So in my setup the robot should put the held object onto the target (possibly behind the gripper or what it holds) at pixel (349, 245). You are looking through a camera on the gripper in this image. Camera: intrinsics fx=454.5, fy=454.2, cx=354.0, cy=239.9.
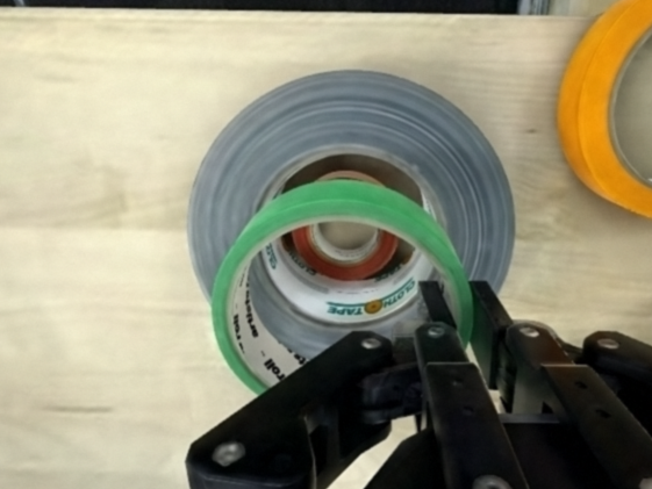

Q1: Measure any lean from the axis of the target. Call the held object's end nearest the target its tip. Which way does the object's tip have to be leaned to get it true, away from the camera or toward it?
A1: Away
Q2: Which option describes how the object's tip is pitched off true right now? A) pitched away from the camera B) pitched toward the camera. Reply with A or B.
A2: B
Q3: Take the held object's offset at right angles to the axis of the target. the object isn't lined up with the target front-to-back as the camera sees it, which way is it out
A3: back, away from the camera
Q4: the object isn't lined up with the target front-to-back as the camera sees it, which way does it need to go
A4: forward, toward the camera
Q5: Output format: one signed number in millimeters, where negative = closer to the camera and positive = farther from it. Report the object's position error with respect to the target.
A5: 12.4
